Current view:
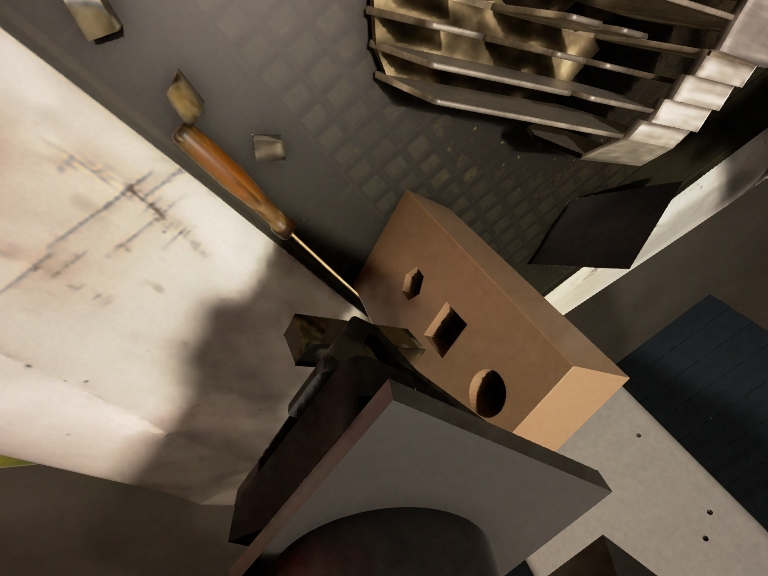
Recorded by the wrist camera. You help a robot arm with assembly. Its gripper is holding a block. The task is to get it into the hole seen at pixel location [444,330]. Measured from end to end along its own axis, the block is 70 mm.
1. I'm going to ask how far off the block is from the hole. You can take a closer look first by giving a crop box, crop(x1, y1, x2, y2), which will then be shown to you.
crop(300, 240, 550, 490)
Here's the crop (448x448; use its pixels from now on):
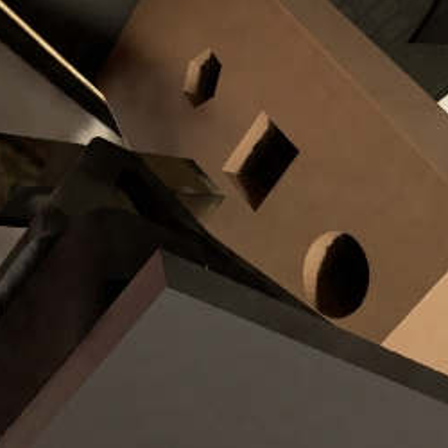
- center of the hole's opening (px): (258, 161)
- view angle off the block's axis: 42 deg
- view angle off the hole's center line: 48 deg
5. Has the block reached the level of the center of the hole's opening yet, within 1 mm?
no
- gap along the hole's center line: 11 mm
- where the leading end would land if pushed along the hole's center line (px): (221, 206)
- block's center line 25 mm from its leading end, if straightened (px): (120, 188)
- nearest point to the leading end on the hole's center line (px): (229, 154)
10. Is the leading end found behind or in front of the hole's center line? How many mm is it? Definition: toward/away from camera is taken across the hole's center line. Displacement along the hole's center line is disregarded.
12 mm behind
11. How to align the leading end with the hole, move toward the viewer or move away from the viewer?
toward
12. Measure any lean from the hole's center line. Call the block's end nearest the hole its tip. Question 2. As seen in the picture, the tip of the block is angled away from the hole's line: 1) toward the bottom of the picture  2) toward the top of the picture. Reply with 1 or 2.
2
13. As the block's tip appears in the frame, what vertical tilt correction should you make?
Tip tilted down
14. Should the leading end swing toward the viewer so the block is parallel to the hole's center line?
yes
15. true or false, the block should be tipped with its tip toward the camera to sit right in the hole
true
